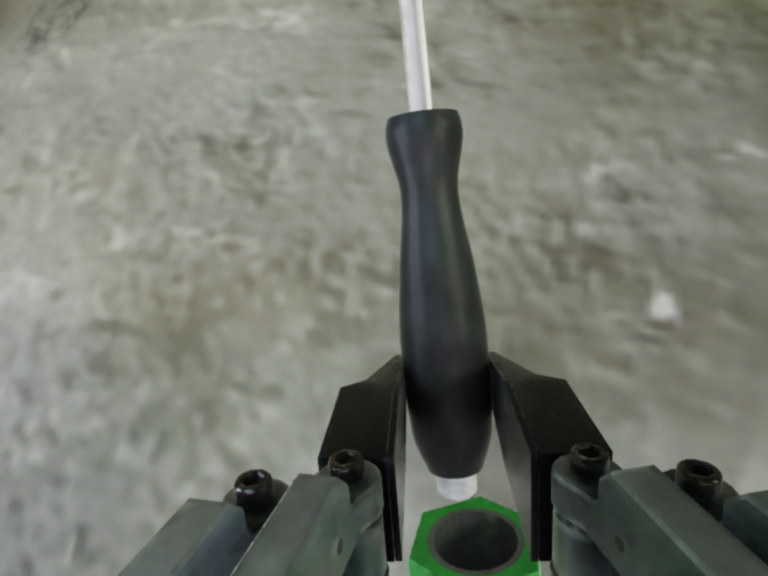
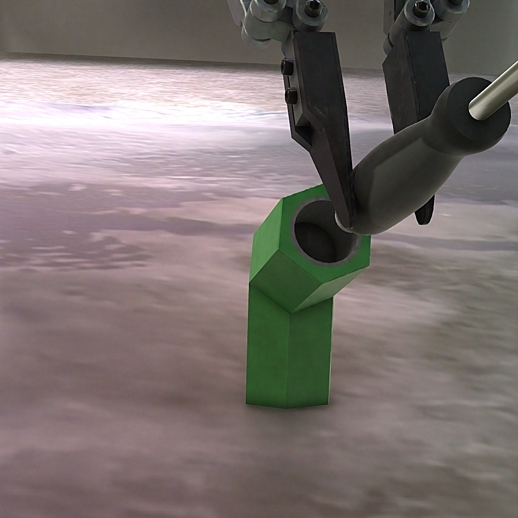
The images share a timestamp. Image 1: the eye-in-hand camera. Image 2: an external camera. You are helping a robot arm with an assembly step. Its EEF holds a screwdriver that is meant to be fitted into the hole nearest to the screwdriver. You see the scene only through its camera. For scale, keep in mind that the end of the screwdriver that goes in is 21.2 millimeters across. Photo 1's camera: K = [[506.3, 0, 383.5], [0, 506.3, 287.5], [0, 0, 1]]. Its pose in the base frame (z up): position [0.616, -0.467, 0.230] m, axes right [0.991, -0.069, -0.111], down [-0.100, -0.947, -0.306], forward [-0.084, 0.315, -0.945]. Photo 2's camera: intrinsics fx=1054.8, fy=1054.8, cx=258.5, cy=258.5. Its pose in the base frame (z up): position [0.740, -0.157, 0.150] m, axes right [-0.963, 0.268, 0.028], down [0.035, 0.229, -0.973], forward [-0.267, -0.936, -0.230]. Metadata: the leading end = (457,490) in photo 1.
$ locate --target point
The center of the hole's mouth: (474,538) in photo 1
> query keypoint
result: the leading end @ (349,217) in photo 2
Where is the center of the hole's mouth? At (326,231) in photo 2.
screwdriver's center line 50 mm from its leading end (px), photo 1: (440,305)
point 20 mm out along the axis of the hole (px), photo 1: (468,472)
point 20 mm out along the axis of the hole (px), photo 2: (344,211)
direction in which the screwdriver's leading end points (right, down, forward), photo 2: [-0.25, 0.24, 0.94]
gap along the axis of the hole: 14.7 mm
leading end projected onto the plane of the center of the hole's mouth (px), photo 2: (335,232)
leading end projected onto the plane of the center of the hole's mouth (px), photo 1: (462,538)
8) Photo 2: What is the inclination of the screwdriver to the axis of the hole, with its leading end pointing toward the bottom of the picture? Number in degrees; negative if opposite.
-3
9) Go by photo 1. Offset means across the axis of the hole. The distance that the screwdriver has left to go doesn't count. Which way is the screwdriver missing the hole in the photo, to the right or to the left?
It's missing it to the left.
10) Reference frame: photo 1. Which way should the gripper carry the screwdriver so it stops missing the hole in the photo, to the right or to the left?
It should carry it to the right.
